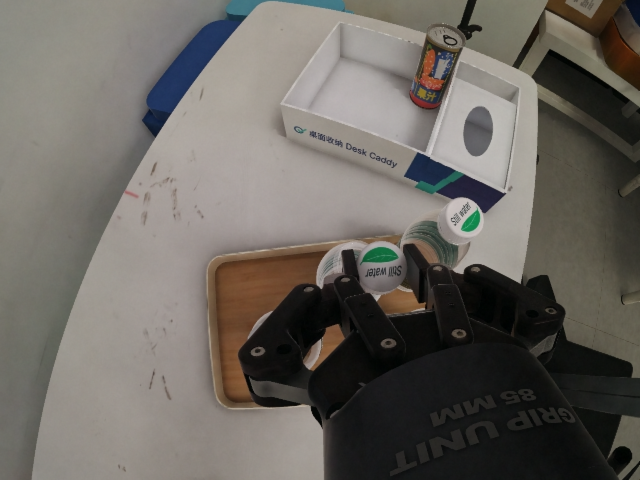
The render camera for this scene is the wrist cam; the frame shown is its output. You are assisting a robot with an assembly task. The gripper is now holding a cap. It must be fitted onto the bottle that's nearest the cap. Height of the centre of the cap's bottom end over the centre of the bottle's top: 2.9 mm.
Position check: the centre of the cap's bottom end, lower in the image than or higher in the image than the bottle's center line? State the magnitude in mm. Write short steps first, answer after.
Lower end at (379, 270), bottle at (357, 258)
Gap along the axis ≈ 2.9 mm
Pushed straight on, it lands at (378, 270)
Its miss has a component of 12.3 px down in the image
Scale that way ≈ 1.49 px/mm
Offset = 12.3 / 1.49 = 8.3 mm
Final answer: lower, 8.3 mm
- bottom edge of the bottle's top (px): (358, 278)
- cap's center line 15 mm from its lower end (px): (381, 266)
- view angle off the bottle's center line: 14 degrees
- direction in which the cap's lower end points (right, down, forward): [0.06, 0.25, 0.97]
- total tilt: 3 degrees
